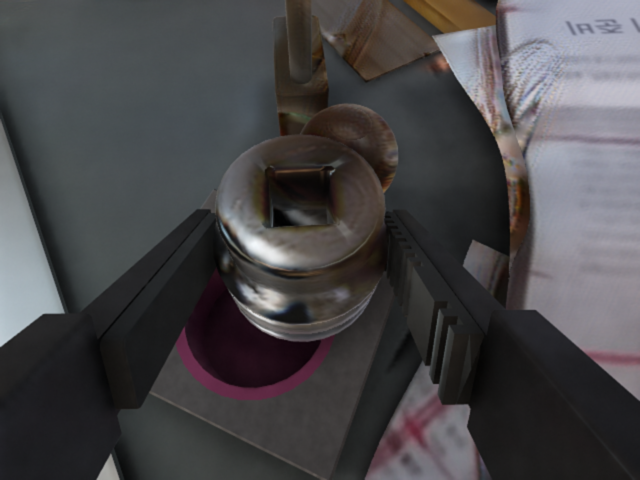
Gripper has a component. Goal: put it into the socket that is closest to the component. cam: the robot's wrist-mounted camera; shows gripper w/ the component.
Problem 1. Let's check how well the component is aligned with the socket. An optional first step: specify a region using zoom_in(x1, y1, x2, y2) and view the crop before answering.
zoom_in(110, 70, 490, 450)
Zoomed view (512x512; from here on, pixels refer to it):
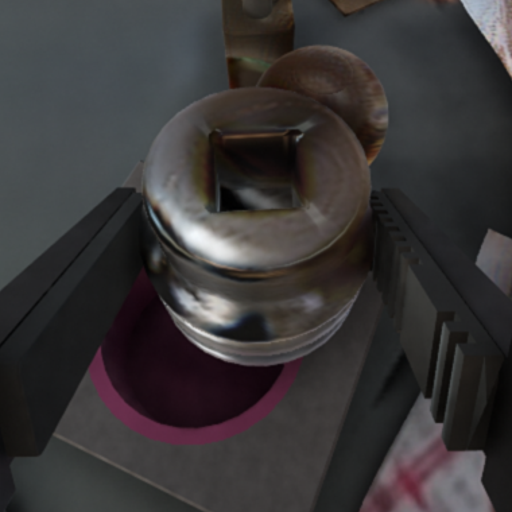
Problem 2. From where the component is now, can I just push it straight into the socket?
No. Shift the component 17 mm to the left and 5 mm nearer to the camera. Then slide it straight in.
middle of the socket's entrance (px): (197, 325)
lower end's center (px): (259, 267)
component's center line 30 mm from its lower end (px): (257, 196)
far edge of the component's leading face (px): (236, 187)
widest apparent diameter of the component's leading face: 196 px
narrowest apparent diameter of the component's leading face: 181 px
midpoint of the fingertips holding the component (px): (259, 218)
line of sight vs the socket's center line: 18°
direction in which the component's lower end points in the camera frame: [-0.03, 0.46, 0.89]
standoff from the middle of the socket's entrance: 13 mm
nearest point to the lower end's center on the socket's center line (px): (189, 308)
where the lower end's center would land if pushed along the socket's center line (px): (261, 287)
